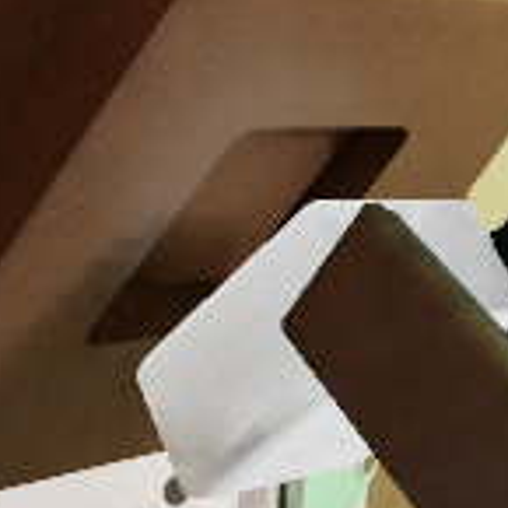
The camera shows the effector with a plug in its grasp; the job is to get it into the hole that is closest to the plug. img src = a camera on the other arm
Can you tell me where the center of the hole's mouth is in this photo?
[256, 231]

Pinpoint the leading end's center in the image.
[307, 277]

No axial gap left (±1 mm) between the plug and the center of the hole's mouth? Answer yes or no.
No

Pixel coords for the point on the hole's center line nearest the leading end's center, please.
[301, 297]

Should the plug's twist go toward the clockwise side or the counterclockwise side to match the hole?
counterclockwise

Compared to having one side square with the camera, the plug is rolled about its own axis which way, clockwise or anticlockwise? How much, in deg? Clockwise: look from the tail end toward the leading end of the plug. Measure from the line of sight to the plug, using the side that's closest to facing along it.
34° anticlockwise

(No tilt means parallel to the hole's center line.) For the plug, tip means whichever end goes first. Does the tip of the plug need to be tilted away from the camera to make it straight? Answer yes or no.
yes

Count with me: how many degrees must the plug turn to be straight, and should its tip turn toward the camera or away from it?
4 degrees, away from the camera.

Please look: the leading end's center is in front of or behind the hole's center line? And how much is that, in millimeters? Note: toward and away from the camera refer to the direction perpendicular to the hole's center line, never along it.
4.6 mm in front

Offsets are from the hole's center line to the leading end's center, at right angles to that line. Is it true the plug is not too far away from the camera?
Yes

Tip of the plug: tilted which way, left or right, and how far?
7° to the right
